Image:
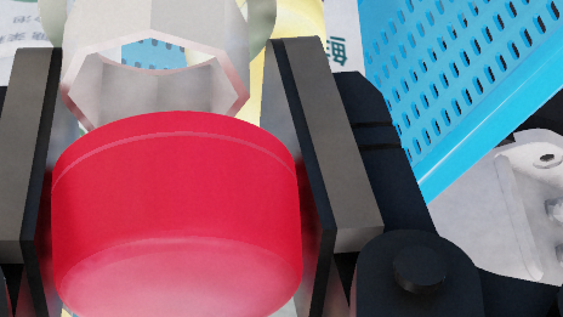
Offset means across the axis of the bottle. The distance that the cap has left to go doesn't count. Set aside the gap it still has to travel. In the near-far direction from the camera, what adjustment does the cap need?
Move it nearer the camera.
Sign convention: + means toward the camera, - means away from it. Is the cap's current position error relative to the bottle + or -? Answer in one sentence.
The error is -.
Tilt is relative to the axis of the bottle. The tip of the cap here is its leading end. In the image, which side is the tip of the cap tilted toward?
Left
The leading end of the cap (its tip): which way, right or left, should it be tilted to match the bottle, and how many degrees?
Right, 4°
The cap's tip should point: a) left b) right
b
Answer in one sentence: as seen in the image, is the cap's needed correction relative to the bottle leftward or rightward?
Its needed correction is leftward.
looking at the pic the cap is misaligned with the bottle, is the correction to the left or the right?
to the left
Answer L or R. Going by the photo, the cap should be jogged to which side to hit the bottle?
L
